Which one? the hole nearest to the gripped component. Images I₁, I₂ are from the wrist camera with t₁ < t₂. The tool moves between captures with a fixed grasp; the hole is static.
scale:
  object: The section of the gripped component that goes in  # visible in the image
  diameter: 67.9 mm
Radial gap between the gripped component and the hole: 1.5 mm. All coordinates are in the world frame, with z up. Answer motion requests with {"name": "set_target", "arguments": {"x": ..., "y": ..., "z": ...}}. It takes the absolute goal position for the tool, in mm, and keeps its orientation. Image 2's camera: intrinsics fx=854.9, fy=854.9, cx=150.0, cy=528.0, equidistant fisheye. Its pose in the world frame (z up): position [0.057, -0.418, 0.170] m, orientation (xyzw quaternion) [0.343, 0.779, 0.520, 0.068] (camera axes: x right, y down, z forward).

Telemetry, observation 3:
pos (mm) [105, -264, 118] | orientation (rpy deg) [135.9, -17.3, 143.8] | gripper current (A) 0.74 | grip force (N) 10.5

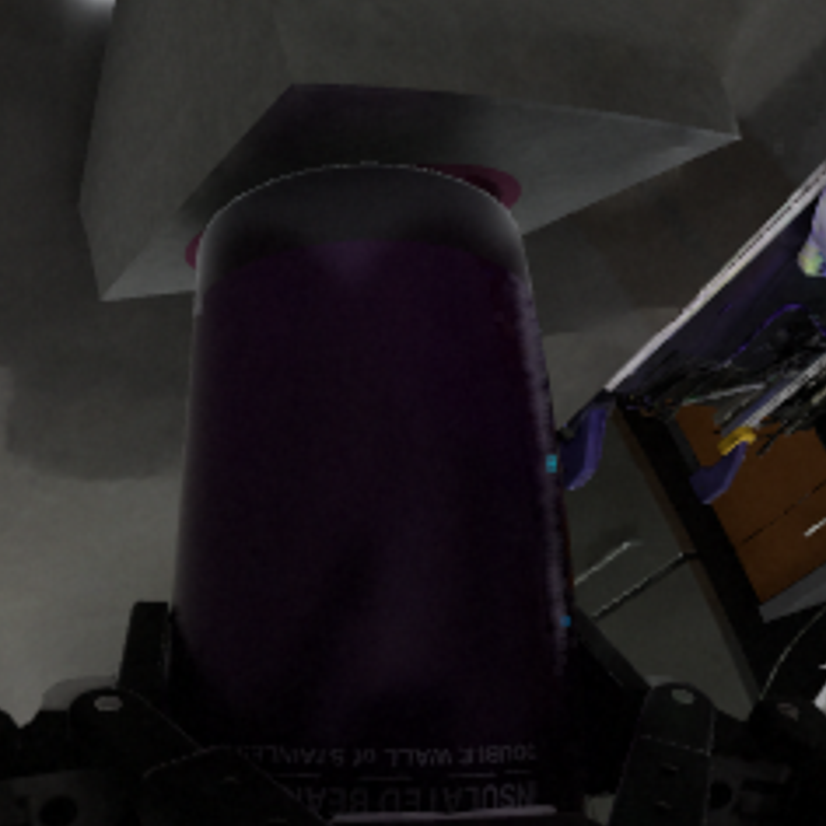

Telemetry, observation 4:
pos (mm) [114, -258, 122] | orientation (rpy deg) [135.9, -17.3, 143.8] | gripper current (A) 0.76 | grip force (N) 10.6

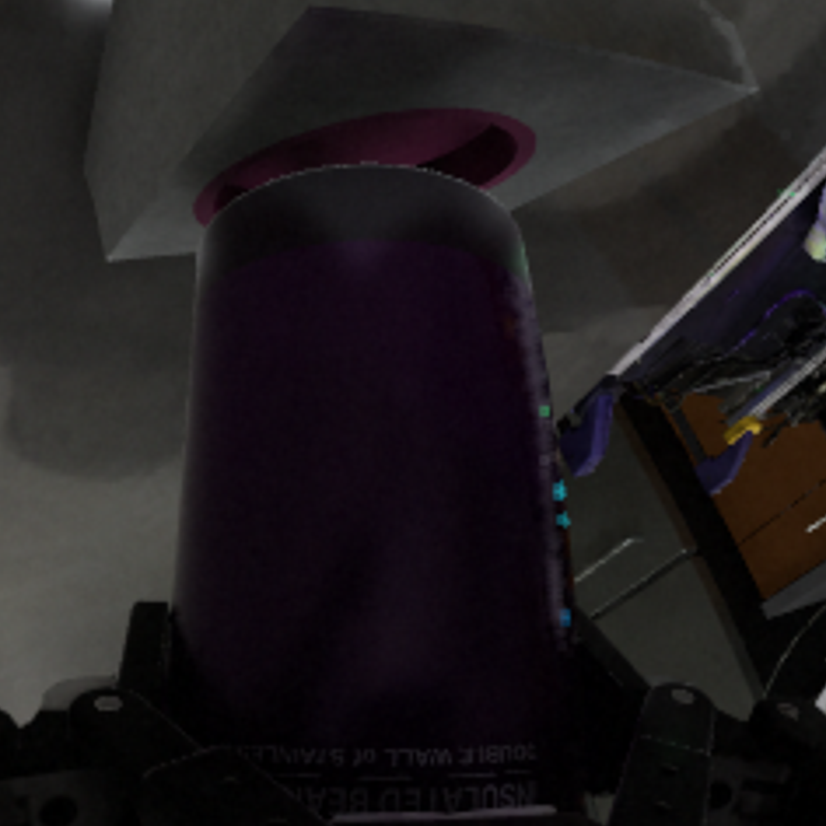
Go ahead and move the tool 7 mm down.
{"name": "set_target", "arguments": {"x": 114, "y": -258, "z": 115}}
